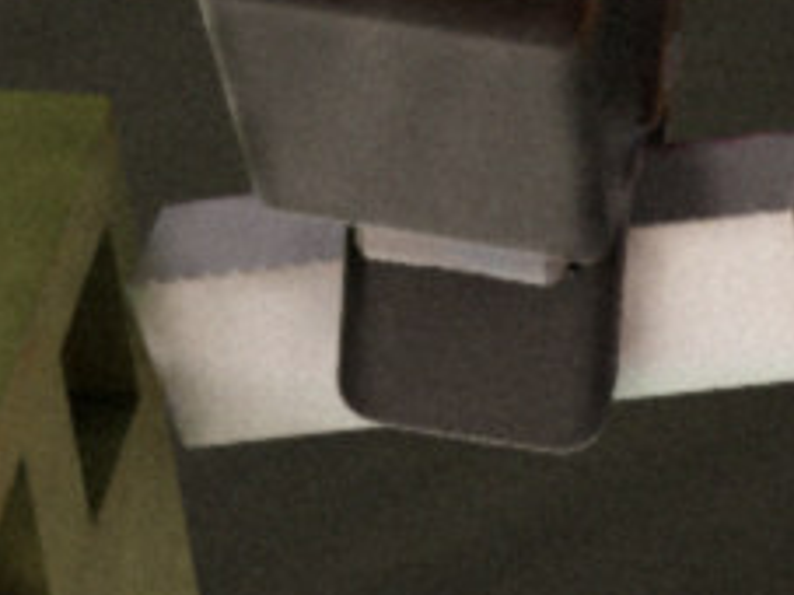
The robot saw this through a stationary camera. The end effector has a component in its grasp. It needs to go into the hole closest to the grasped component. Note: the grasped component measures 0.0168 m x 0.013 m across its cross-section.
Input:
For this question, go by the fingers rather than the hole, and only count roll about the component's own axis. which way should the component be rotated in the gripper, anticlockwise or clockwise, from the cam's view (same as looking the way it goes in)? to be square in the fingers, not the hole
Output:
anticlockwise

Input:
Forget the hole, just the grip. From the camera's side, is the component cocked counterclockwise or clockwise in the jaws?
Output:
clockwise

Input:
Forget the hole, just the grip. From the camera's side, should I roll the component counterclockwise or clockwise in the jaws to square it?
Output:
counterclockwise

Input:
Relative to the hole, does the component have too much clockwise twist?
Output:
Yes.

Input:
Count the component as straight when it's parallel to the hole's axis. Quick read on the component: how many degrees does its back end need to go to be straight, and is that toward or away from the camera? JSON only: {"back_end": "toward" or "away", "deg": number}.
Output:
{"back_end": "away", "deg": 9}

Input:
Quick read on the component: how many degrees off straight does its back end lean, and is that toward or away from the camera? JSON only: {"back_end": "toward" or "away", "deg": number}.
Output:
{"back_end": "toward", "deg": 9}

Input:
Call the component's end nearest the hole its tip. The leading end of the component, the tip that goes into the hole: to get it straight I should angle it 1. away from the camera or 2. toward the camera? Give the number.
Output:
2

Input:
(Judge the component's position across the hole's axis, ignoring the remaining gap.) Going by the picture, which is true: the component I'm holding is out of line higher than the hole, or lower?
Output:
higher

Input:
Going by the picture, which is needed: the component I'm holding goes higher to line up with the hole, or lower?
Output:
lower

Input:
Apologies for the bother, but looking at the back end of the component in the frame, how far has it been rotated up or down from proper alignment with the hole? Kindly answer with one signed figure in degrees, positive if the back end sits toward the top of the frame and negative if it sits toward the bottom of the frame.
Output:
+10°

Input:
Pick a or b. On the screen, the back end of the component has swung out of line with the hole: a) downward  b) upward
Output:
b

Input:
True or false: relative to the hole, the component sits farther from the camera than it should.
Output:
True

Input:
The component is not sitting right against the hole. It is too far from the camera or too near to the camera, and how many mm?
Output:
Too far from the camera, by 2 mm.
